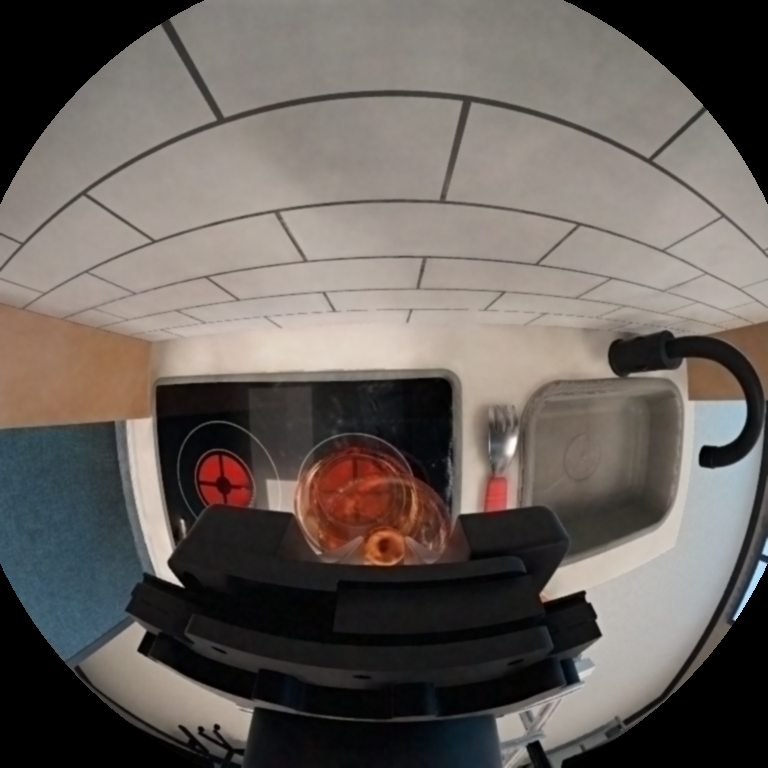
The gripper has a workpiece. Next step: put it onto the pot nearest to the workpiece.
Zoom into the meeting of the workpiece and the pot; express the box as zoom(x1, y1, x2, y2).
zoom(240, 330, 580, 670)
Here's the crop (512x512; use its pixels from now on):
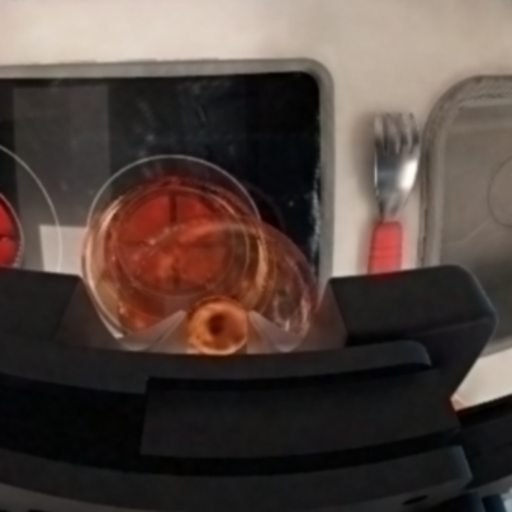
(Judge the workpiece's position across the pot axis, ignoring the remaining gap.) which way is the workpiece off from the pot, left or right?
right
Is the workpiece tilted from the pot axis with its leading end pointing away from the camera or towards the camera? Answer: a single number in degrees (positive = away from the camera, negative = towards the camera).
11
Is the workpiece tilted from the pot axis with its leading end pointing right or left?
Right
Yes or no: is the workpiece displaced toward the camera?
No
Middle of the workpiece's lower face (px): (218, 310)
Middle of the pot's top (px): (176, 271)
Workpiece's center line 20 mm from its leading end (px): (217, 324)
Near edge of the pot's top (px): (186, 180)
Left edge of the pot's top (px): (85, 256)
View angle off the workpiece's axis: 16°
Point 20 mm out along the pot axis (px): (172, 289)
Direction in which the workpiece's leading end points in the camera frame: [0.02, 0.24, 0.97]
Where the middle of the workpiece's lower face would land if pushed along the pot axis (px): (218, 291)
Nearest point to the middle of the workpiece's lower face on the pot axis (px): (172, 288)
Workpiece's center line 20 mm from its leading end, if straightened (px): (218, 333)
